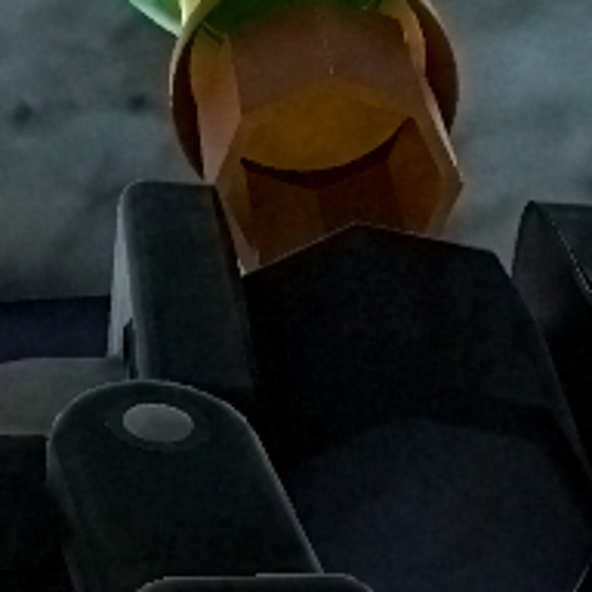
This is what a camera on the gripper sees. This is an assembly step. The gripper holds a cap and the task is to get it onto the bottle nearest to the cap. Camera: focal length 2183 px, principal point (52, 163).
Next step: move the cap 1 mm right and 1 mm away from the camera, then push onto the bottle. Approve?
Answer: Not yet. Tilt the cap's back end 4.2° toward the camera, pivoting on its leading end. Then make that move, and slide it straight on.
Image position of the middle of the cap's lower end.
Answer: (365, 362)
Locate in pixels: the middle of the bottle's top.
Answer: (335, 192)
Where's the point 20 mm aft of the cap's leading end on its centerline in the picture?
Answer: (408, 540)
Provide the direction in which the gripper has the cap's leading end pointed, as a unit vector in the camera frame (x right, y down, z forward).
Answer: [-0.02, -0.52, 0.85]
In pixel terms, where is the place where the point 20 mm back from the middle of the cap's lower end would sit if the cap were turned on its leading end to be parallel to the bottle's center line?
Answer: (401, 524)
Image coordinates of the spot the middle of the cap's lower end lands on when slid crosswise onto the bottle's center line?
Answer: (375, 371)
